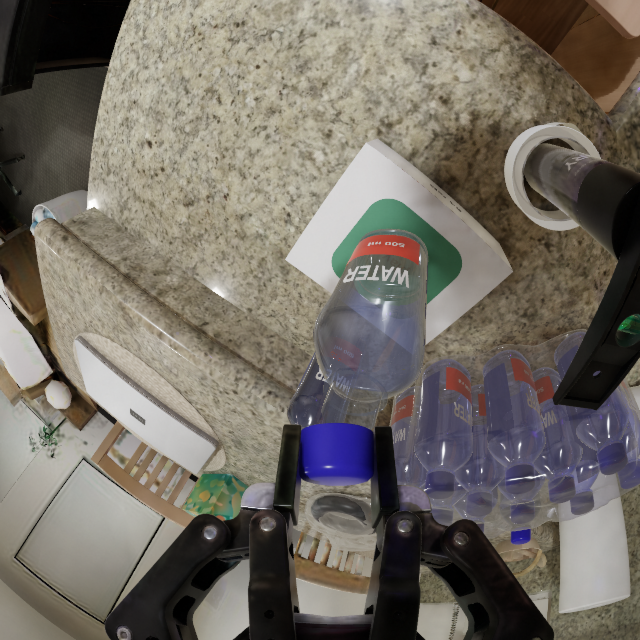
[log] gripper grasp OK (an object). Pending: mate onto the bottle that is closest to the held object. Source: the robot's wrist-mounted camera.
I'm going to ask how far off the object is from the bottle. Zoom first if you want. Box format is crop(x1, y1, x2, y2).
crop(230, 350, 380, 500)
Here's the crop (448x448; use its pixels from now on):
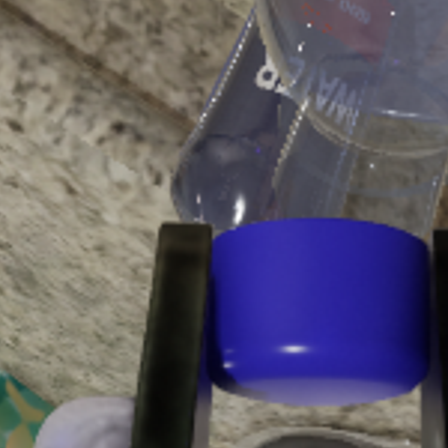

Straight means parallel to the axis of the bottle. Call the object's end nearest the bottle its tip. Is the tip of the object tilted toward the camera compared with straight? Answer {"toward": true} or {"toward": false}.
{"toward": true}

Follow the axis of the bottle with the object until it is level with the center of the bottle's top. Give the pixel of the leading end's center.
(341, 185)

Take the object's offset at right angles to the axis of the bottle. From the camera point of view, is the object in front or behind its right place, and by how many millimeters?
In front, 3.6 mm

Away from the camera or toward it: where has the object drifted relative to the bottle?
Toward it

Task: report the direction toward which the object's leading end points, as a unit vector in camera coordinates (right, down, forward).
[0.04, -0.78, 0.62]

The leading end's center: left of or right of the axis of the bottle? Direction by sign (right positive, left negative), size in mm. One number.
-2.1

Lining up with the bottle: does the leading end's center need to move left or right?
right

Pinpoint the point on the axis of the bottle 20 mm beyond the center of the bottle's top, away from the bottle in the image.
(314, 313)

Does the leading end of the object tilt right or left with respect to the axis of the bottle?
left

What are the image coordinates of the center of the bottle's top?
(350, 203)

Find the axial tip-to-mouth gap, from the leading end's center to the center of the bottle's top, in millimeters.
12.7 mm

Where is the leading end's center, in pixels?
(318, 254)
